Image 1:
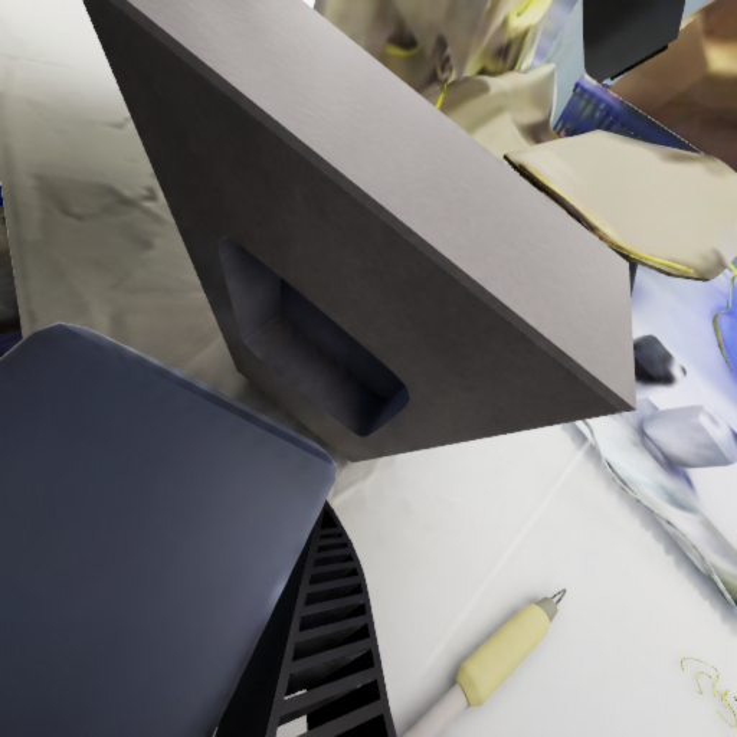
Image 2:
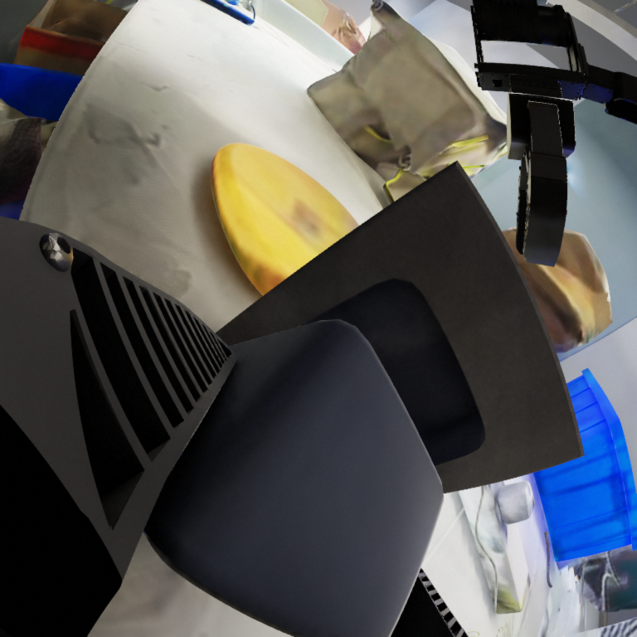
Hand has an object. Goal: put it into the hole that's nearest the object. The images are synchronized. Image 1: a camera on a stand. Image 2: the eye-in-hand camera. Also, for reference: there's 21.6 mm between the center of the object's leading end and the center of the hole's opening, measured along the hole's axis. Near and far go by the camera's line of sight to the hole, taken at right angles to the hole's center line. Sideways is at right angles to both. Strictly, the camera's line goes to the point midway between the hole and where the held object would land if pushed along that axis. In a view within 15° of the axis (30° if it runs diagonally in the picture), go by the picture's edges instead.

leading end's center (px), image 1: [242, 406]
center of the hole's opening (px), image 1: [307, 364]
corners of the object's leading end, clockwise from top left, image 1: [33, 301], [175, 367], [320, 445], [359, 473]
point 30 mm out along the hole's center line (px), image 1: [231, 440]
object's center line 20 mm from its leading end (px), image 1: [194, 473]
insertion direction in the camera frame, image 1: [0.54, -0.67, 0.51]
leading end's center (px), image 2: [330, 427]
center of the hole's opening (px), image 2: [376, 398]
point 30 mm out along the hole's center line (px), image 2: [334, 460]
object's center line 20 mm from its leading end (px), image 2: [288, 486]
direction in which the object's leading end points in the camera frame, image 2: [0.51, -0.53, 0.68]
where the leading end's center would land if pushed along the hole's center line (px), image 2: [361, 387]
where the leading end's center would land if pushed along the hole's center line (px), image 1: [294, 357]

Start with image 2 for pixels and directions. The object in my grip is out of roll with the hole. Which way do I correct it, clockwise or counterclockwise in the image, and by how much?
Counterclockwise, by 7.4°.

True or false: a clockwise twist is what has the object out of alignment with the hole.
True

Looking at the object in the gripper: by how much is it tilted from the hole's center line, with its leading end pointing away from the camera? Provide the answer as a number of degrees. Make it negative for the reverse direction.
-13.8

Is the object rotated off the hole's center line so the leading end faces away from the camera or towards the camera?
towards

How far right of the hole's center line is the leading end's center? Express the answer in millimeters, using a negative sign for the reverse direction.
-6

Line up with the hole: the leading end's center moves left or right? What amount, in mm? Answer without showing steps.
6 mm right
